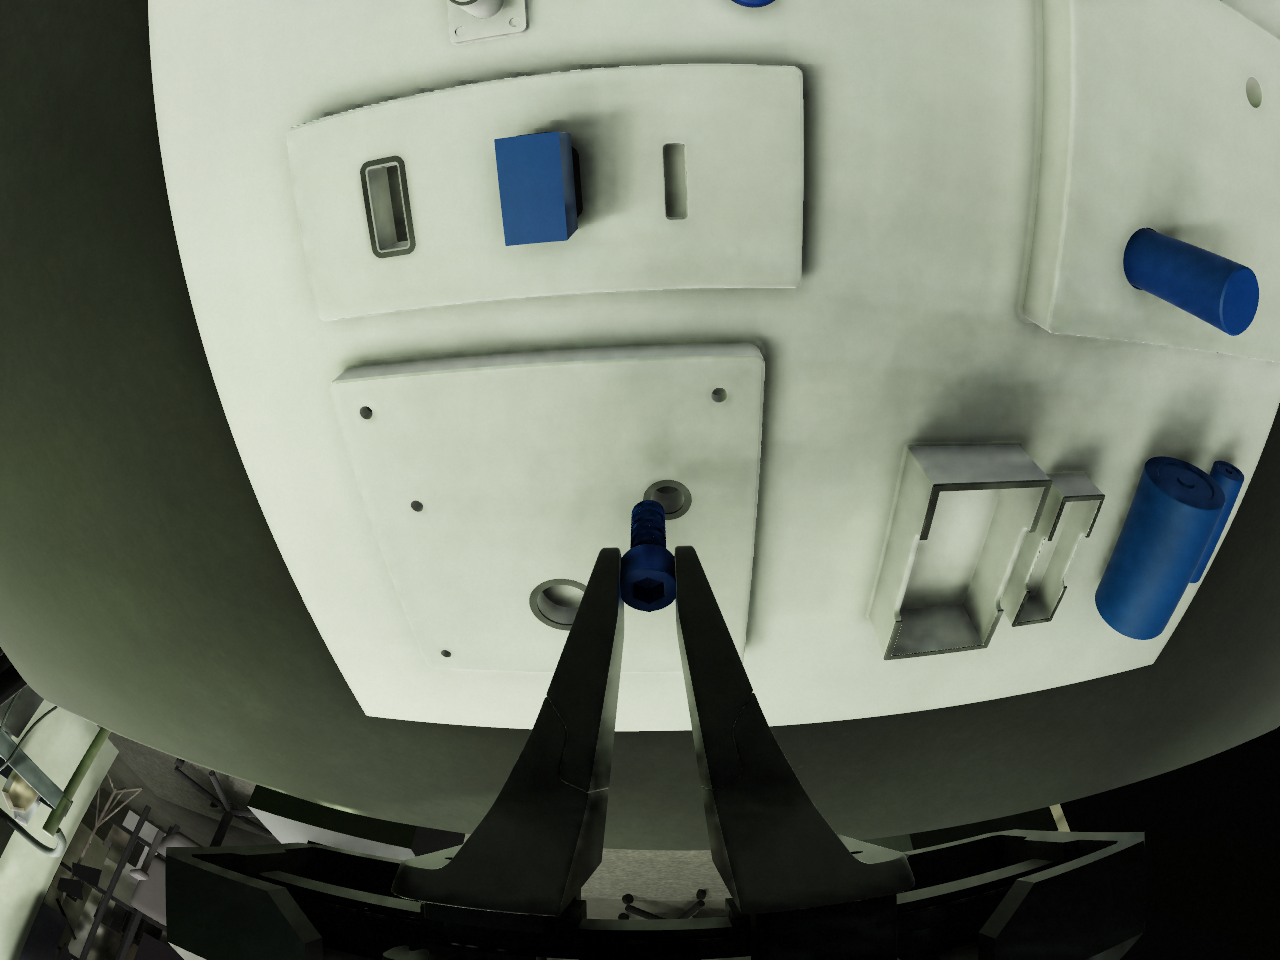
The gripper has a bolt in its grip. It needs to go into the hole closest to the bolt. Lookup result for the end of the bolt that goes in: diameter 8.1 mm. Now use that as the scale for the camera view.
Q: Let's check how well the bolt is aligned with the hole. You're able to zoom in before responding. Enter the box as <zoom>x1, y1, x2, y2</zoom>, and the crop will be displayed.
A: <zoom>550, 420, 730, 600</zoom>
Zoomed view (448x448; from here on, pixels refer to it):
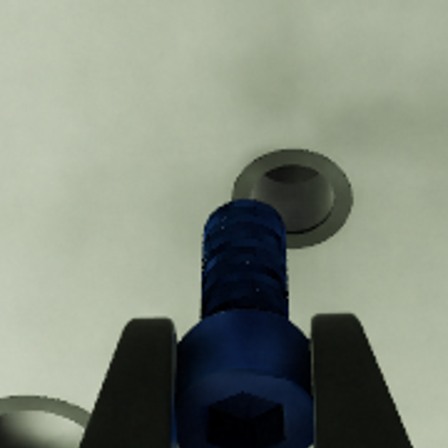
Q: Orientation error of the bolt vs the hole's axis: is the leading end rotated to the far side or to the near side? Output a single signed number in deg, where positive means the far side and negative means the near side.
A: 0
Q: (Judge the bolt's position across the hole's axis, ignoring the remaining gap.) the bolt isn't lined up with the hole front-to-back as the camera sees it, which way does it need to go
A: back, away from the camera
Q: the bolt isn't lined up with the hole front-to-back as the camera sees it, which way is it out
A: forward, toward the camera
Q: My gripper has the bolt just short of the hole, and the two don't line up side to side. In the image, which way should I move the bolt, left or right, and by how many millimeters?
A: Right, 4.9 mm
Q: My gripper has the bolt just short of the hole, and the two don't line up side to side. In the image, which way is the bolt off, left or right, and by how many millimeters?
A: Left, 4.9 mm
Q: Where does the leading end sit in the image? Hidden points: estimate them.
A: (244, 229)
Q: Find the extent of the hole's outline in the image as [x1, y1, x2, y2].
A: [249, 164, 334, 234]
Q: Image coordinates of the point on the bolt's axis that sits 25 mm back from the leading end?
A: (245, 398)
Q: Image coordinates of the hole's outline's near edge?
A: (292, 164)
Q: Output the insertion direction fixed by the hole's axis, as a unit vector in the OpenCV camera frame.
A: [0.02, -0.53, 0.85]
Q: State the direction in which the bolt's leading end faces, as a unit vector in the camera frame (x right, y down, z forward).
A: [0.01, -0.53, 0.85]
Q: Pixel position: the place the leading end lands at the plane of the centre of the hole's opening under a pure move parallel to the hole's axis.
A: (245, 179)
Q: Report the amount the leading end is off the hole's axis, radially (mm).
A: 5.5 mm
